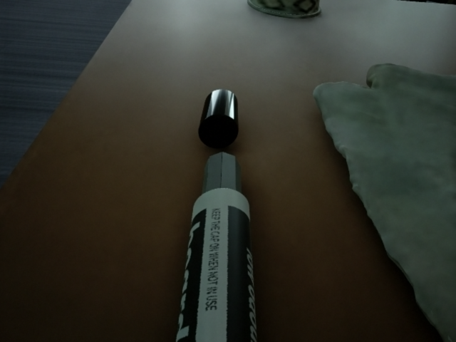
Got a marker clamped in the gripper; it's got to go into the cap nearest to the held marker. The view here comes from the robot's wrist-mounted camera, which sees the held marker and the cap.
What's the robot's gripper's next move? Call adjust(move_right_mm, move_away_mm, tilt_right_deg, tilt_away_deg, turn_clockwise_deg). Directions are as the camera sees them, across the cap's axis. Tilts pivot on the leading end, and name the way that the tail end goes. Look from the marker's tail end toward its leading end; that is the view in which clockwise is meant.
adjust(-3.0, -1.7, -1, 5, 0)
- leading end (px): (222, 166)
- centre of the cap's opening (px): (218, 132)
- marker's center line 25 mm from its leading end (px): (221, 209)
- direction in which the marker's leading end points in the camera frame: [0.01, -0.57, 0.82]
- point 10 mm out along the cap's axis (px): (216, 145)
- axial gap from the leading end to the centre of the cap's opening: 21 mm
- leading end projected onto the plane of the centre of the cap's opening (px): (224, 136)
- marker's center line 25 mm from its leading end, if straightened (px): (219, 214)
